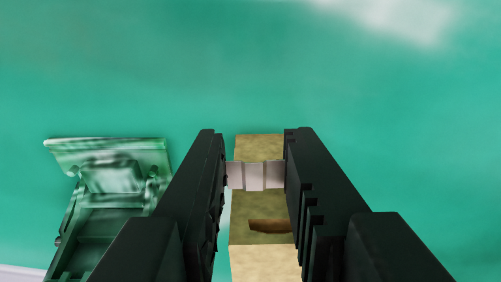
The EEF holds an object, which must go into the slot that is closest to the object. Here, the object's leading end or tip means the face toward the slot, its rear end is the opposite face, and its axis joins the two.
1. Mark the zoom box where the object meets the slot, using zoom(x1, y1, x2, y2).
zoom(150, 92, 340, 282)
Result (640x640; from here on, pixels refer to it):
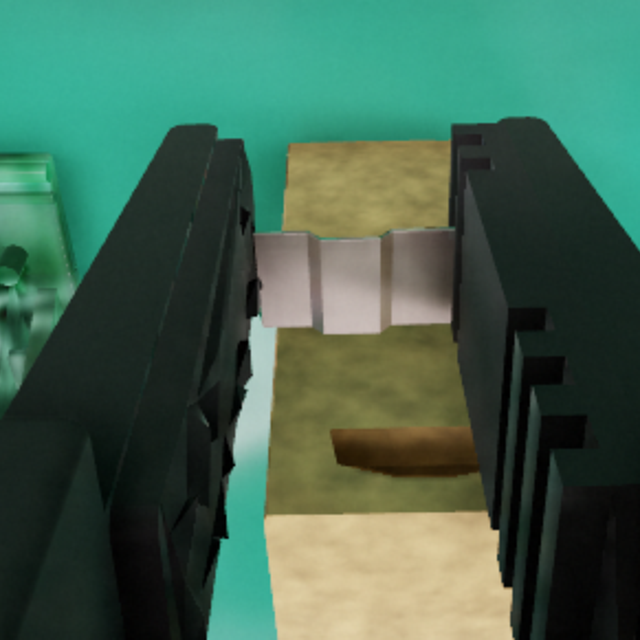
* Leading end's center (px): [360, 319]
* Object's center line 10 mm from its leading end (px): [359, 228]
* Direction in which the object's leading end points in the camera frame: [0.02, 0.81, 0.59]
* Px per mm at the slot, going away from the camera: 8.9
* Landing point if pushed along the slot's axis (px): [360, 450]
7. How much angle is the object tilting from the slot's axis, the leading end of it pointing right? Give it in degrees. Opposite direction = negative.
0
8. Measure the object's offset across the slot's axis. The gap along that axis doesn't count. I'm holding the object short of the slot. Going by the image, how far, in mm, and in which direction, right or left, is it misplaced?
7 mm, left
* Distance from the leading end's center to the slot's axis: 7 mm
